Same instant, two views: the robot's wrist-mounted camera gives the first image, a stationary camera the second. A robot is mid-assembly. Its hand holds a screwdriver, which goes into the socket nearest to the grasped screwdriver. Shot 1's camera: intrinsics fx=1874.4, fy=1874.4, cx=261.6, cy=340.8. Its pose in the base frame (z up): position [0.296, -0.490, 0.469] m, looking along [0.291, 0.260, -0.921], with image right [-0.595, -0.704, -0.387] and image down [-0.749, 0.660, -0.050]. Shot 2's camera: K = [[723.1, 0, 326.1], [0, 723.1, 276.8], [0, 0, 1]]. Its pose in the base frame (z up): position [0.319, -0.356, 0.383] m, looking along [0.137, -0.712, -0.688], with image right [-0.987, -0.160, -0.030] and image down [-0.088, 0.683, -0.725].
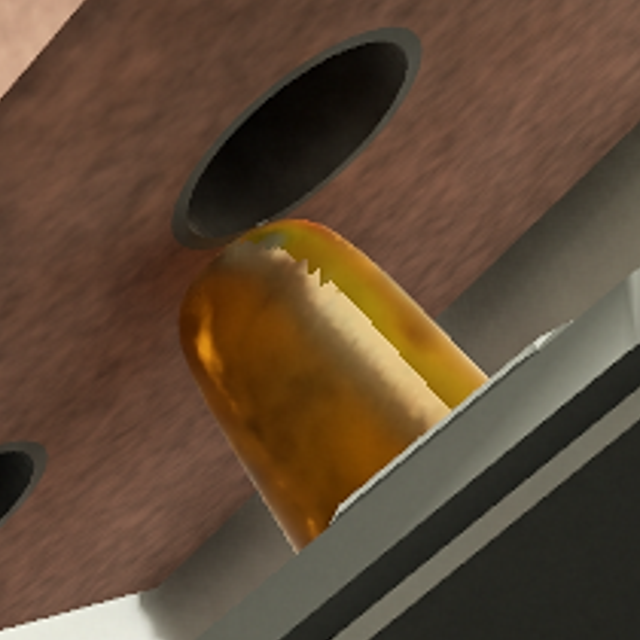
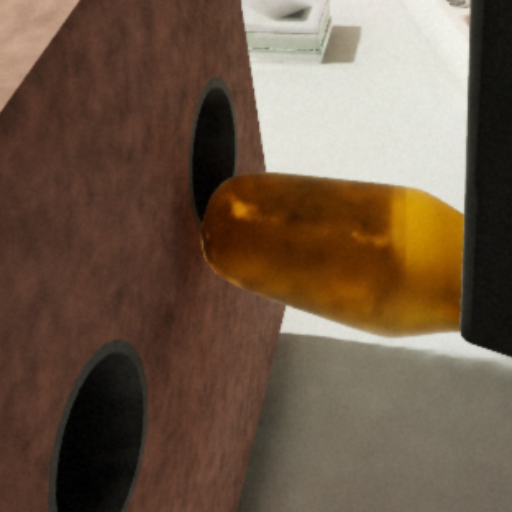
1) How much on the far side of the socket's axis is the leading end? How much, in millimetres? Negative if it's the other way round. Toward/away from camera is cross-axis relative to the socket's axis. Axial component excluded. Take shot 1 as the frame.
6.1

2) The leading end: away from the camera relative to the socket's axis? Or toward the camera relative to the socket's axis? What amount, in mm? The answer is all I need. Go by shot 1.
Away, 6.1 mm

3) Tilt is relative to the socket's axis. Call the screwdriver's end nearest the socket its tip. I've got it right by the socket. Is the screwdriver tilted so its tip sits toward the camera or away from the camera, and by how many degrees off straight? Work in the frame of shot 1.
Tip toward the camera, 9°
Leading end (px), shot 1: (226, 253)
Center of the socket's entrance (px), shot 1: (298, 142)
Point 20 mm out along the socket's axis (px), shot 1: (433, 303)
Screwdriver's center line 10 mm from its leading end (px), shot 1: (291, 334)
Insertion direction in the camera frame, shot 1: [-0.59, -0.75, 0.29]
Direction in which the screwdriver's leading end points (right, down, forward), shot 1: [-0.62, -0.77, 0.14]
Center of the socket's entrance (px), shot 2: (215, 159)
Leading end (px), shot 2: (207, 219)
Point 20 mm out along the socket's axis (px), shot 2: (325, 167)
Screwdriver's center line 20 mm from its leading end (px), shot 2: (321, 245)
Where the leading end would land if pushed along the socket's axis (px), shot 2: (198, 218)
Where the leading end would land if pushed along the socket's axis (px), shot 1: (216, 239)

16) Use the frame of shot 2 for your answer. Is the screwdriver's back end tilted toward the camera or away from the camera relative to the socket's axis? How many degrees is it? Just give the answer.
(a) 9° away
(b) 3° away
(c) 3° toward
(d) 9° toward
b
